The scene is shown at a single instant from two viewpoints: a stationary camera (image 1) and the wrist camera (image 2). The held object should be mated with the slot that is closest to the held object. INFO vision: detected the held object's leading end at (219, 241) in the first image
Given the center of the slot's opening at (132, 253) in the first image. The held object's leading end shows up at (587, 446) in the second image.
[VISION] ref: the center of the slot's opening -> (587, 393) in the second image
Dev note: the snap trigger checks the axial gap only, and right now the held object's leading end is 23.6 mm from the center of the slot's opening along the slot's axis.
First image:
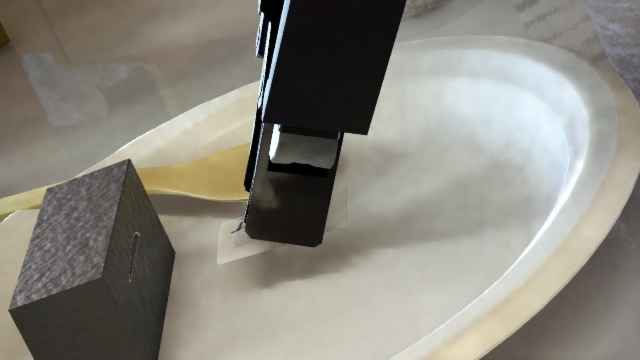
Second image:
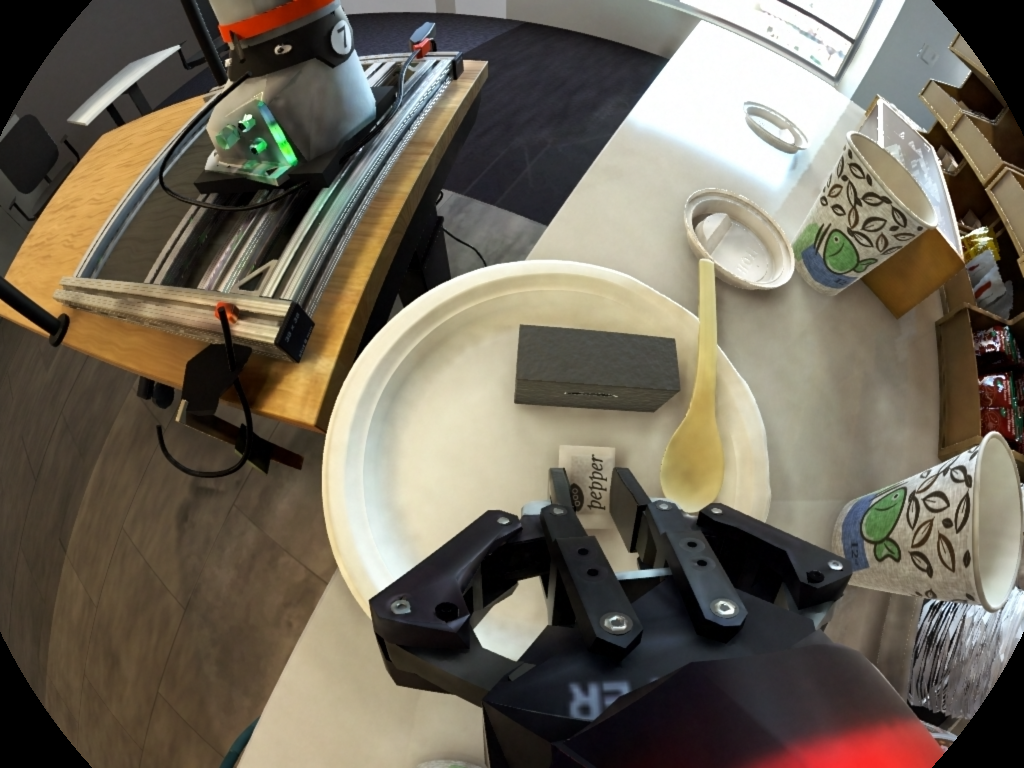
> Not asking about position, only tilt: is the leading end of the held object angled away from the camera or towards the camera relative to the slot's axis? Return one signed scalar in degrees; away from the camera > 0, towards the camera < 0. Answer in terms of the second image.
-3
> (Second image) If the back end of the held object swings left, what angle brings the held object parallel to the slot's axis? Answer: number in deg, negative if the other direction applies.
-1
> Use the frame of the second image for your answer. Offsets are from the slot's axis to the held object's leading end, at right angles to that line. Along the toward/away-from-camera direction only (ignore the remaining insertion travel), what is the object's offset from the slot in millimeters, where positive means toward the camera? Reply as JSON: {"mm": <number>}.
{"mm": -6.4}
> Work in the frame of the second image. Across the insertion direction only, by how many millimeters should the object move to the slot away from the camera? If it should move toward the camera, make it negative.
-6.4 mm
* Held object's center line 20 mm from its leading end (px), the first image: (286, 221)
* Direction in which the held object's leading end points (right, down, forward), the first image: [-0.95, 0.29, 0.14]
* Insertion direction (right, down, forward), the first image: [-0.93, 0.33, 0.16]
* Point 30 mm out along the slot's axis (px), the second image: (586, 457)
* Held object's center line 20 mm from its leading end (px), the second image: (586, 489)
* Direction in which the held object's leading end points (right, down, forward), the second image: [0.07, -0.95, 0.30]
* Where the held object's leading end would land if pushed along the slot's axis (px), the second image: (588, 398)
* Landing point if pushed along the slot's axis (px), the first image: (142, 269)
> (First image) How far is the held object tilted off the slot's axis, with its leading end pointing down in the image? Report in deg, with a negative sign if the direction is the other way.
-3
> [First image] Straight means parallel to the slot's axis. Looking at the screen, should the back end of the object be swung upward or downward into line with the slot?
upward
